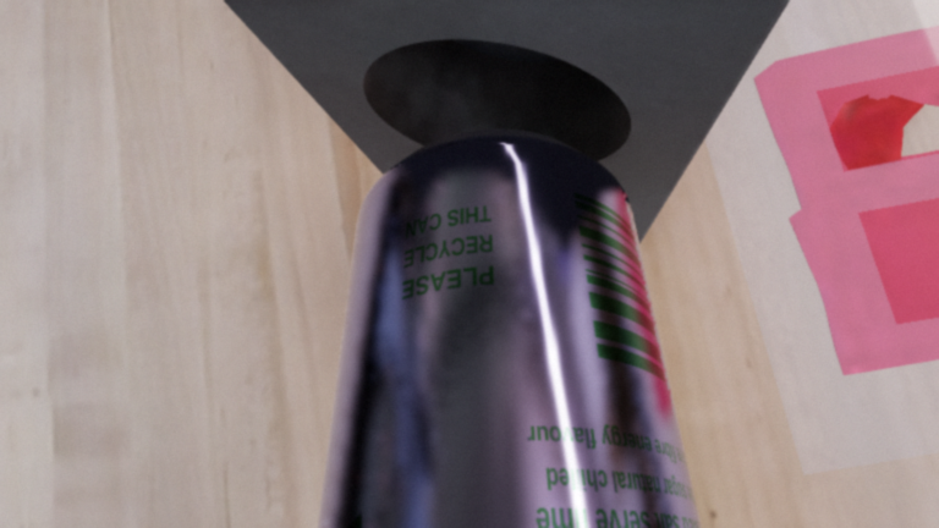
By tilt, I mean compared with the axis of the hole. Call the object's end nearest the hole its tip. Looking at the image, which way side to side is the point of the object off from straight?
Left

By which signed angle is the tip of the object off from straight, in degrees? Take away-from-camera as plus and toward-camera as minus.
+23°

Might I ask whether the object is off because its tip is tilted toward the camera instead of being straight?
No

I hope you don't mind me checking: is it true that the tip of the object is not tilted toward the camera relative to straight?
Yes

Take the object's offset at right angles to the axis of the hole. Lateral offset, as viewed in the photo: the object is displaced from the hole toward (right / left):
Right

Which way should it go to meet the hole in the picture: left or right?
Left
